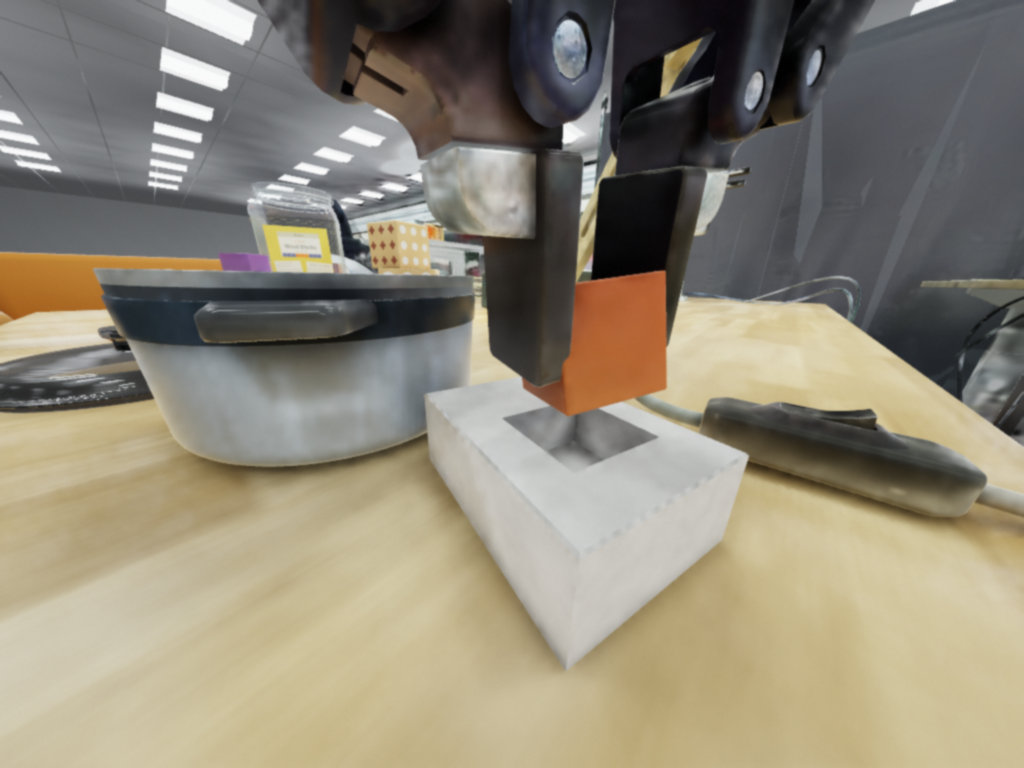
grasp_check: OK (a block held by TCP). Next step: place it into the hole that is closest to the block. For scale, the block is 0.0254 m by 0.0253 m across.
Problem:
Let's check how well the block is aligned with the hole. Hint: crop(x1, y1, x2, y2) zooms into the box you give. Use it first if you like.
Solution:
crop(390, 250, 720, 580)
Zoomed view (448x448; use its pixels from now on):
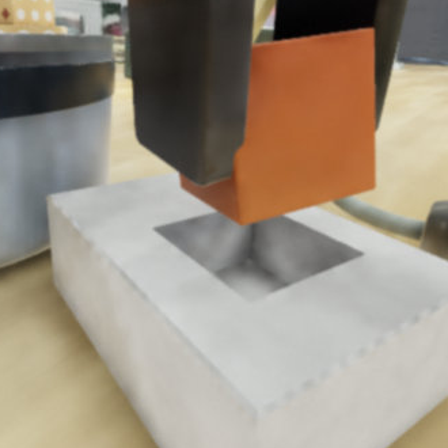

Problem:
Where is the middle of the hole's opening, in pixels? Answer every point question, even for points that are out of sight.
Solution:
(253, 240)

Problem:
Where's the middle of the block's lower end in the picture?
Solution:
(268, 189)

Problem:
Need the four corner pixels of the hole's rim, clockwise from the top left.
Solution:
(151, 228), (255, 202), (366, 254), (249, 302)

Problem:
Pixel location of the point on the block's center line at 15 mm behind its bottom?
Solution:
(261, 107)

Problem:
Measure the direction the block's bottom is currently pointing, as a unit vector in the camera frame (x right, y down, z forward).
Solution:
[0.14, 0.95, 0.26]

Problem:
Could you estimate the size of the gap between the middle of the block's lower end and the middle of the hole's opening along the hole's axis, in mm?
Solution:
10.1

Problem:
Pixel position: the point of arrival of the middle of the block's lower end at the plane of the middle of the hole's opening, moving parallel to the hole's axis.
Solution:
(262, 238)

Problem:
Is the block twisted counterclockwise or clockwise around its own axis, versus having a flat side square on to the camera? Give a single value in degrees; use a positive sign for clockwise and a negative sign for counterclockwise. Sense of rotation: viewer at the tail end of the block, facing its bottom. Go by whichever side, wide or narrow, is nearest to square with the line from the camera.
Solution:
-31

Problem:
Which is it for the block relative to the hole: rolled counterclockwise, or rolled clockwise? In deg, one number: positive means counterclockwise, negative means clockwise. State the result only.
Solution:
-13

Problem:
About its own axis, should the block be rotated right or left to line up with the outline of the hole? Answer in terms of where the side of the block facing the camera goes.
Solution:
right

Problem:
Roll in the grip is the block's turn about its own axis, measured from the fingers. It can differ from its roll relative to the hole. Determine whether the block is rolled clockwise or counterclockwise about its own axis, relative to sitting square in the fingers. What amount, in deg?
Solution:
11° clockwise

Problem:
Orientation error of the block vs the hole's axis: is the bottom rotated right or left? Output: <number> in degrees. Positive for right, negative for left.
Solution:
10

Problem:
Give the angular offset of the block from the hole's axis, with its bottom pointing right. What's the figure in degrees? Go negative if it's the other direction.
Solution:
10

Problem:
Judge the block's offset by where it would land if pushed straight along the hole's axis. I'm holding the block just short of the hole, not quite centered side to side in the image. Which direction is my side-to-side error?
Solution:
Rightward.

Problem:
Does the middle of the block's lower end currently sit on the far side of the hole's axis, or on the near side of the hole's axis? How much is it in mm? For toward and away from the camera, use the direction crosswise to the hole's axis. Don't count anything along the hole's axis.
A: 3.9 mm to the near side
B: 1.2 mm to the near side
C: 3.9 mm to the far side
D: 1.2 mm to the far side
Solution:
D
